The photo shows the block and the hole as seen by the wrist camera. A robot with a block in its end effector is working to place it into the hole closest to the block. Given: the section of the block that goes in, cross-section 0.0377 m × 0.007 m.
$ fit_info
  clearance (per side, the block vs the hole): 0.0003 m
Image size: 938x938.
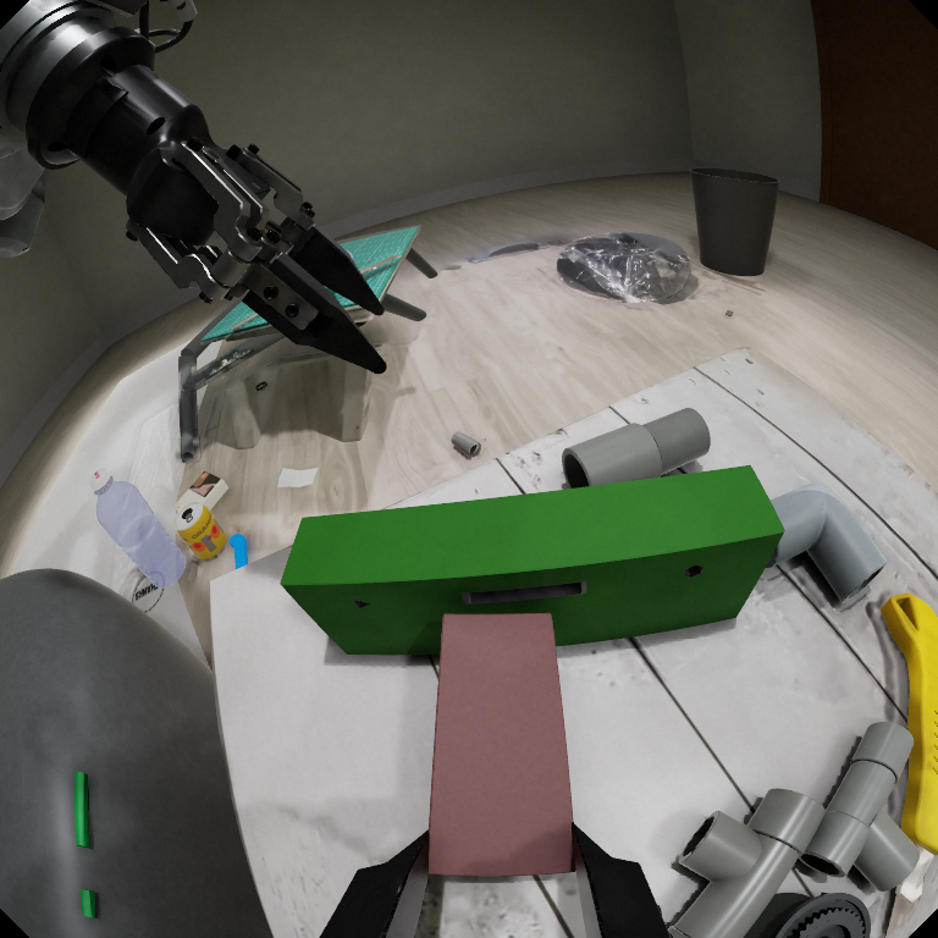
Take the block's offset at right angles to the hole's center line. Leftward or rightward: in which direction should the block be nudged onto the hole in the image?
Rightward
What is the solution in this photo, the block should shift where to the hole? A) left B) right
B
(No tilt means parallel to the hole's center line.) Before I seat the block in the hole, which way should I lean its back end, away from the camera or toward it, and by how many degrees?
Toward the camera, by 4 degrees.
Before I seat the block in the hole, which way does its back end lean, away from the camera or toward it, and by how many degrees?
Away from the camera, by 4 degrees.
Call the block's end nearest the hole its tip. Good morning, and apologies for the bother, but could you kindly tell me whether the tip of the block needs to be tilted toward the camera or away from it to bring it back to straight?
Away
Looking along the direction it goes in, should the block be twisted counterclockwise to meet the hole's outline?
Yes.
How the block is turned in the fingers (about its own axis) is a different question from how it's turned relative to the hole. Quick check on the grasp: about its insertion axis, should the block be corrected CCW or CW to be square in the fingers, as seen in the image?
CCW
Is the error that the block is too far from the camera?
Yes
